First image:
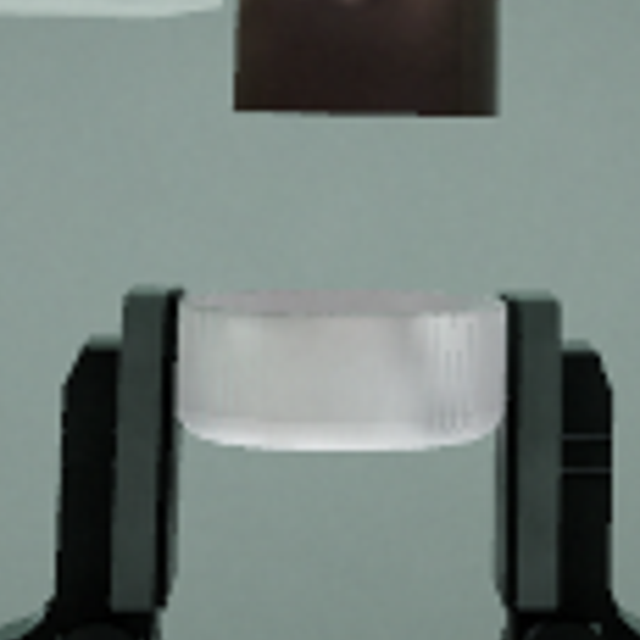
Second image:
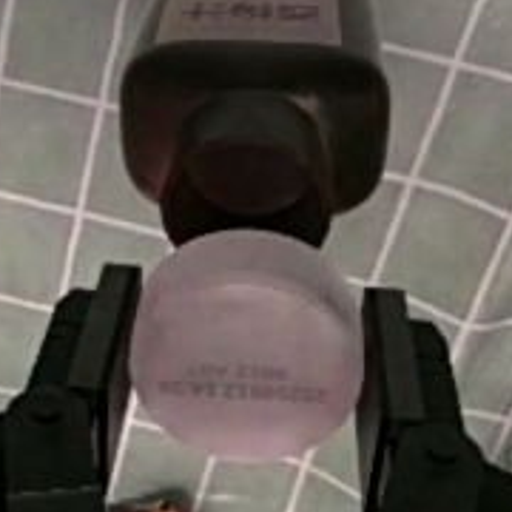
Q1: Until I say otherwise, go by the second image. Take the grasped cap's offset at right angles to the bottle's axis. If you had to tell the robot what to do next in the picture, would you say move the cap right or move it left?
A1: I'd say move it left.

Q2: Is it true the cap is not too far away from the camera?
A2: No
